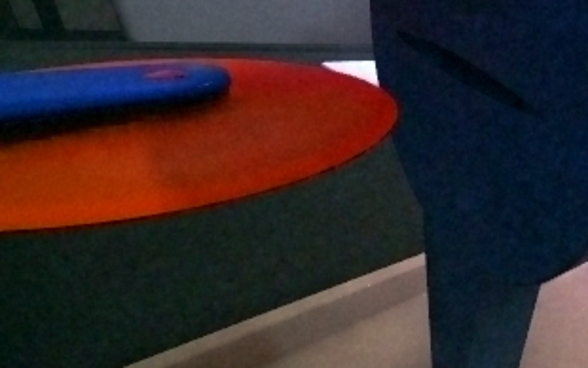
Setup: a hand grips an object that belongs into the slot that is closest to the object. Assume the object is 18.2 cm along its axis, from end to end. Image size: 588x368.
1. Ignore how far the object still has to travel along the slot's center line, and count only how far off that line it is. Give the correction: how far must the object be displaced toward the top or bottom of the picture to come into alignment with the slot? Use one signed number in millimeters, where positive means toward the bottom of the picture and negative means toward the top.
-5 mm
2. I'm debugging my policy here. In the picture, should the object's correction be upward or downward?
Upward
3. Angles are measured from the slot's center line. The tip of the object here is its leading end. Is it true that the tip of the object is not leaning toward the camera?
No
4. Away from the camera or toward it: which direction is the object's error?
Away from the camera.
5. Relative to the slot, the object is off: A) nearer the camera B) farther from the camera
B
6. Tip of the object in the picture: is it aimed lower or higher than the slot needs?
higher
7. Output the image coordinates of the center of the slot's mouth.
(454, 66)
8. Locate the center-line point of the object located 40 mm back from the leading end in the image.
(78, 126)
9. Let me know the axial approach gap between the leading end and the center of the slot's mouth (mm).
7 mm
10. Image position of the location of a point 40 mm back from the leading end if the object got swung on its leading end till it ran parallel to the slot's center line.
(70, 111)
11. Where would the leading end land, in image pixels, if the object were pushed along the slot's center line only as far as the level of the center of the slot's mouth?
(420, 91)
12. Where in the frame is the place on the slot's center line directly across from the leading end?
(417, 66)
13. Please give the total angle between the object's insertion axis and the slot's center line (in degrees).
3°
